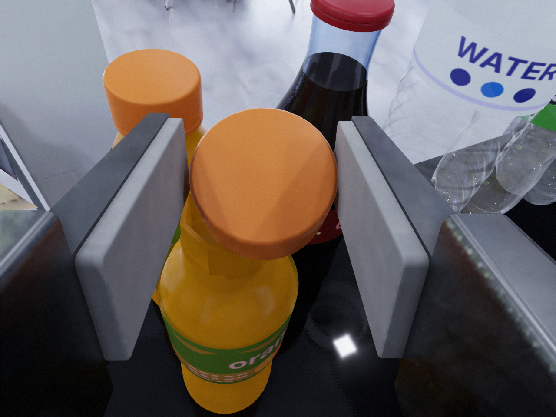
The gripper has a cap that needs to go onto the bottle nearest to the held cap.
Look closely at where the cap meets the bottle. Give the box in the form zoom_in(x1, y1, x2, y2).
zoom_in(150, 40, 470, 360)
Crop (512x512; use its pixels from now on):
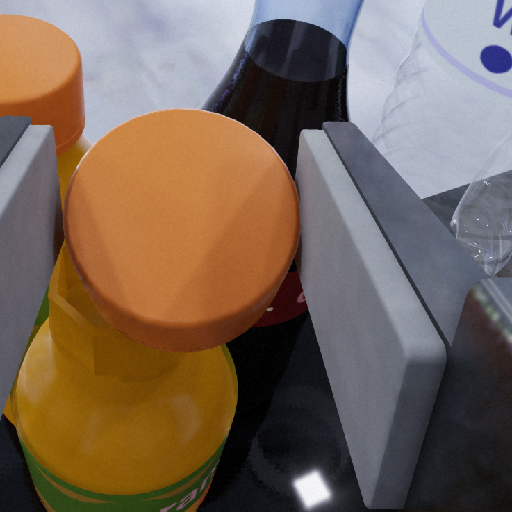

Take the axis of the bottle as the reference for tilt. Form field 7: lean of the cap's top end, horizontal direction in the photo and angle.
Left, 3.4°

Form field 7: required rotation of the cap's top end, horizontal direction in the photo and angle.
Right, 3.4°

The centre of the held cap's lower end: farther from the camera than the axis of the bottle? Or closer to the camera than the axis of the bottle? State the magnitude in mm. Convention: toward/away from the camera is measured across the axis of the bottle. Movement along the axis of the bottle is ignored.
Farther, 0.4 mm
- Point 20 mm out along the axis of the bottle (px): x=130, y=184
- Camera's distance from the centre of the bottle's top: 10.3 cm
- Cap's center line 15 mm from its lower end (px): x=182, y=217

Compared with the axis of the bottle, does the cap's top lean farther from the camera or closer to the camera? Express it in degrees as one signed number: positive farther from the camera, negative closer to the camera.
-20.7

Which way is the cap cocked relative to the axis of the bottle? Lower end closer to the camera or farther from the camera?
Farther
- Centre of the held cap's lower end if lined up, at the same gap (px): x=129, y=250
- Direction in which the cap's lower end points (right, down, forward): [-0.04, 0.29, 0.96]
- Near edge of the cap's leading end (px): x=178, y=353
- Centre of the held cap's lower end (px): x=182, y=252
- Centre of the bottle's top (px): x=128, y=271
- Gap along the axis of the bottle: 5.5 mm
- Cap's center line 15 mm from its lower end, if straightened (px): x=190, y=185
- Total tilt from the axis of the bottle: 21.0 degrees
